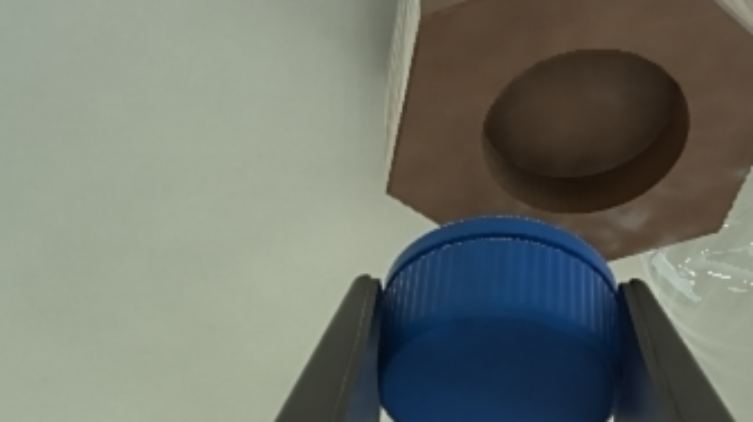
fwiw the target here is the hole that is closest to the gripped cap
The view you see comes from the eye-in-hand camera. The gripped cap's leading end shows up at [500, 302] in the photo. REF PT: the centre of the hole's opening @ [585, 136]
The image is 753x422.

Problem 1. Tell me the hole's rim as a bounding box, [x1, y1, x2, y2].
[481, 49, 689, 213]

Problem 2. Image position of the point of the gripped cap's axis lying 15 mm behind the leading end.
[497, 394]

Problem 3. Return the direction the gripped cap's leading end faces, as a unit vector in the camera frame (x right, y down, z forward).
[0.06, -0.71, 0.70]

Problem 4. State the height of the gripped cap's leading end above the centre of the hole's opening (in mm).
33.4 mm

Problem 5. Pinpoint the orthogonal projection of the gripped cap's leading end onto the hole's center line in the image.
[619, 298]

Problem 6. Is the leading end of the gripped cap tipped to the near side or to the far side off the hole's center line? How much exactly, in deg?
far side, 1.3 degrees

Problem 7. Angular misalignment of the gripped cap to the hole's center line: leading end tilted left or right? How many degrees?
right, 5.6 degrees

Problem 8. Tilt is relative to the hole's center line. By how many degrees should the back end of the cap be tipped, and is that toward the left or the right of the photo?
5.6°, toward the right.

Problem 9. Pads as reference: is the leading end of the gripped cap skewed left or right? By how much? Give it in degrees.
right, 1.8 degrees

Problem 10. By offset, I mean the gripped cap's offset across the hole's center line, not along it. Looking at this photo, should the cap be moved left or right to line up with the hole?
It should be moved right.

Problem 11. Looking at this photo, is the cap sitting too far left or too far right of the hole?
It's sitting too far left.
